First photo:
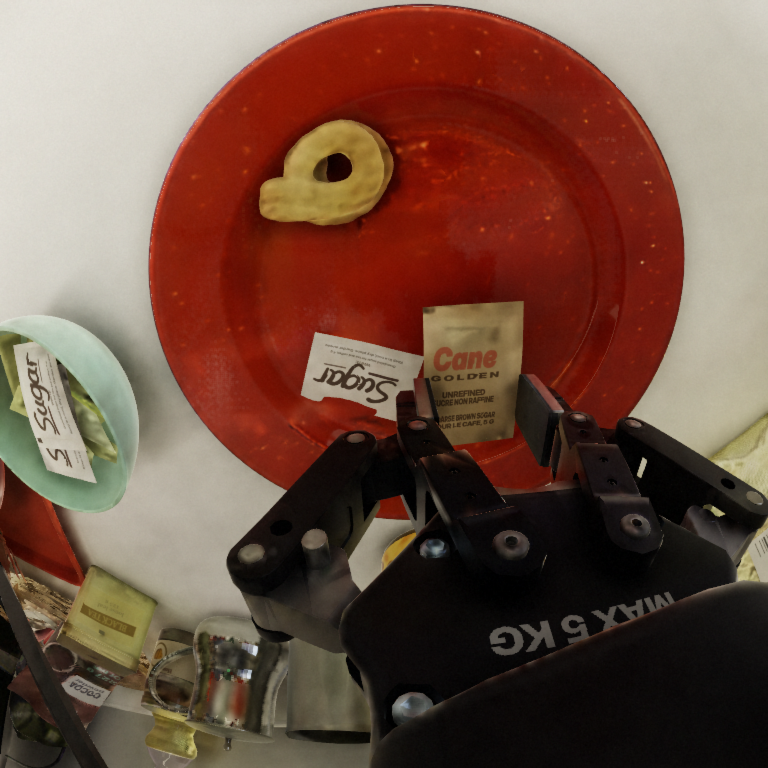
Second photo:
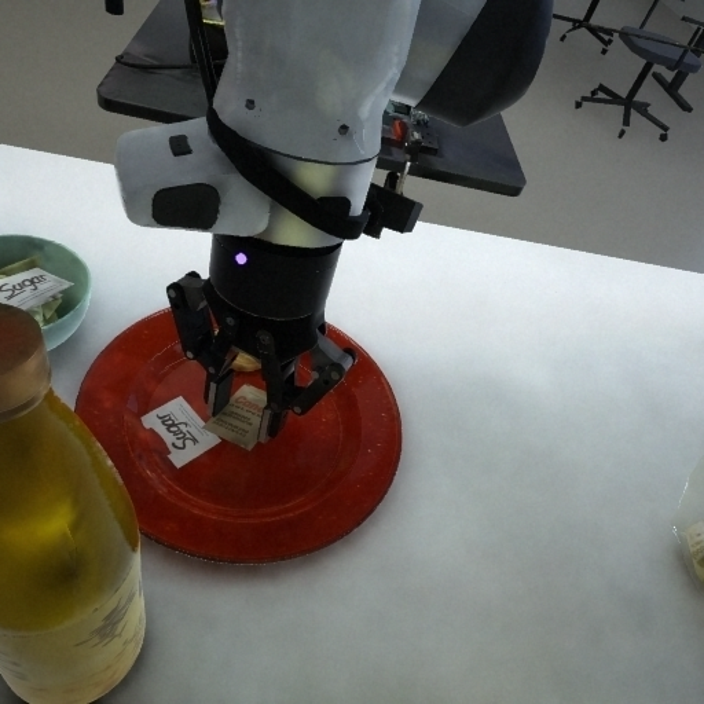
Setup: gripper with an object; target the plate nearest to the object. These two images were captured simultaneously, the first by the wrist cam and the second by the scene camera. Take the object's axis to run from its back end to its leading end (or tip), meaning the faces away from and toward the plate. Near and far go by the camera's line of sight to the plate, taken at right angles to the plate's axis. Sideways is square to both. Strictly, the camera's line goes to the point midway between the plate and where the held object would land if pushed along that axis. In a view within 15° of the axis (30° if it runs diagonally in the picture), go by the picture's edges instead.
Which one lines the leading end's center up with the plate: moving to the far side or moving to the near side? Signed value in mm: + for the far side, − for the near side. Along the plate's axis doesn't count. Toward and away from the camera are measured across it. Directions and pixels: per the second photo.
22

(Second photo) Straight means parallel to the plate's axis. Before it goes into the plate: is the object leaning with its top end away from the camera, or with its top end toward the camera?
away

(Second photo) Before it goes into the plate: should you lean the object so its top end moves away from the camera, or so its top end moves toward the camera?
toward
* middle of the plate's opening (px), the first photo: (440, 314)
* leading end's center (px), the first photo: (472, 377)
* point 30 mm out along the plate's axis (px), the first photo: (454, 343)
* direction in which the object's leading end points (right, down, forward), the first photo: [0.03, -0.39, 0.92]
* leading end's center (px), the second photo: (247, 415)
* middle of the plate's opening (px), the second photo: (247, 407)
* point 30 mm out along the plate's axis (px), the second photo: (251, 384)
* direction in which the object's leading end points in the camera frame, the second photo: [-0.23, 0.76, 0.61]
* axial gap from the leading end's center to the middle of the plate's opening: 20 mm
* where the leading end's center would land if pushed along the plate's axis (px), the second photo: (245, 430)
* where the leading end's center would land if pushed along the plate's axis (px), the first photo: (462, 355)

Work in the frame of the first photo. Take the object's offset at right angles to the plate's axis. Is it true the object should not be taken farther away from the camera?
Yes

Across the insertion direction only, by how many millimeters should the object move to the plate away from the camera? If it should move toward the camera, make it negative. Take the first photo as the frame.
-22 mm
